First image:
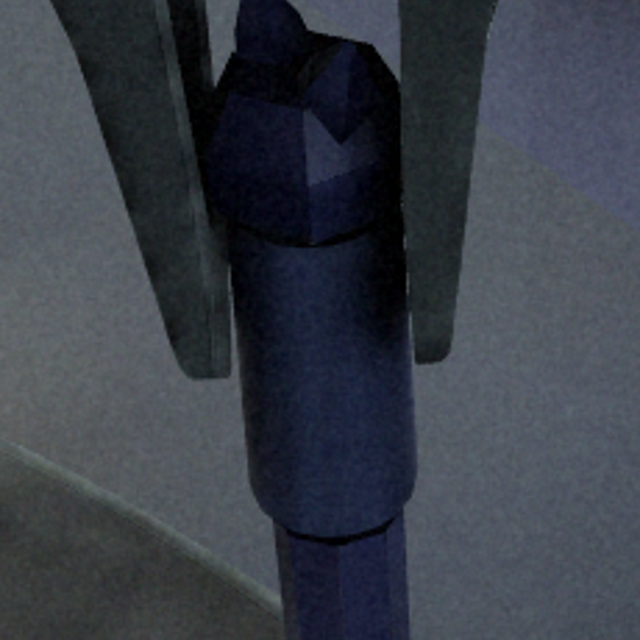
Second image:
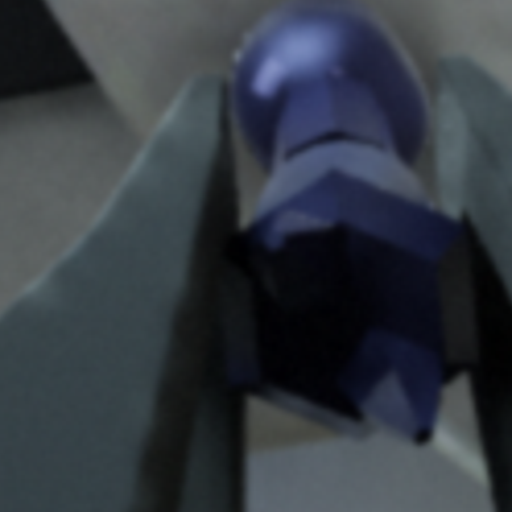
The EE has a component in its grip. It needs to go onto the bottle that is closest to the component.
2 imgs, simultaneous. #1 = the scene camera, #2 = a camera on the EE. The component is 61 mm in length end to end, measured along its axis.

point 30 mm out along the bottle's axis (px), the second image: (342, 280)
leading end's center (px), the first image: (334, 476)
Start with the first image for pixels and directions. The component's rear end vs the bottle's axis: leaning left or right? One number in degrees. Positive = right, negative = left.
0
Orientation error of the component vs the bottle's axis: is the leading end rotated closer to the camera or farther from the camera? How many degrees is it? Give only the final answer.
10° farther
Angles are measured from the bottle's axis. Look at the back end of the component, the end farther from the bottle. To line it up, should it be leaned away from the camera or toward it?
Away
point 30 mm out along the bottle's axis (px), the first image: (323, 284)
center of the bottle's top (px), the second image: (338, 194)
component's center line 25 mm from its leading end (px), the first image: (321, 314)
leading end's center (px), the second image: (343, 225)
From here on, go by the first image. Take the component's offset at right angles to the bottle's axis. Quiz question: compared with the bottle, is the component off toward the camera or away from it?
Away from it
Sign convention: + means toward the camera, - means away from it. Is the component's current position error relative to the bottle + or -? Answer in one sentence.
The error is -.
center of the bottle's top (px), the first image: (337, 506)
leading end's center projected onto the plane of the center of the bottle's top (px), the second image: (343, 220)
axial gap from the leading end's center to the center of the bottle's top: 2 mm
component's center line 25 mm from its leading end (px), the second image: (345, 259)
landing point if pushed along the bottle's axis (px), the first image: (334, 491)
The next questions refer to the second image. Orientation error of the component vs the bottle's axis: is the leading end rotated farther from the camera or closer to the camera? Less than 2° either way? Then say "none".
farther
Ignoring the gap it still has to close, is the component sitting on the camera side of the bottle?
No
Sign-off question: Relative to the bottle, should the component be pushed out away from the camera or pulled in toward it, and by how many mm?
In toward the camera, 3 mm
